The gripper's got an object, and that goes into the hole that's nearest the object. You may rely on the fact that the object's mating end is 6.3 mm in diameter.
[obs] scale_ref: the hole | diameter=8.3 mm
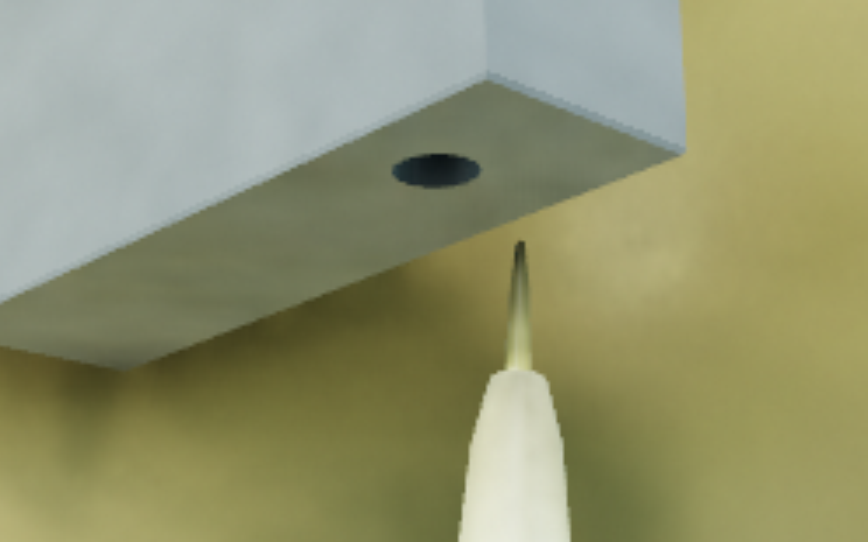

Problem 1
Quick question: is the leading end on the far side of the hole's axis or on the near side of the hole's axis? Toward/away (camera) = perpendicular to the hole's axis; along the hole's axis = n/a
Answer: far side
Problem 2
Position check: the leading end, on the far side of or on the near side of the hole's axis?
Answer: far side
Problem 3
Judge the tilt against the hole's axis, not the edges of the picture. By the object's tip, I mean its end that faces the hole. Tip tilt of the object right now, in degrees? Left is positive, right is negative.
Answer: -3°
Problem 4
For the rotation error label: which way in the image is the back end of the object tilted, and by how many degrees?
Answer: Left, 3°
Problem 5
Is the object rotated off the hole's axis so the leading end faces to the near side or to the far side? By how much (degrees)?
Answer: 10° to the far side
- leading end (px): (520, 242)
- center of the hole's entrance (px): (436, 171)
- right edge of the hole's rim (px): (481, 169)
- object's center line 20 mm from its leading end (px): (516, 435)
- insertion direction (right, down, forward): [-0.04, -0.99, 0.12]
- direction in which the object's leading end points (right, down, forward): [0.01, -0.96, 0.30]
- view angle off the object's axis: 60°
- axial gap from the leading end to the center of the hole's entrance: 4.4 mm
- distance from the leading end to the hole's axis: 10.6 mm
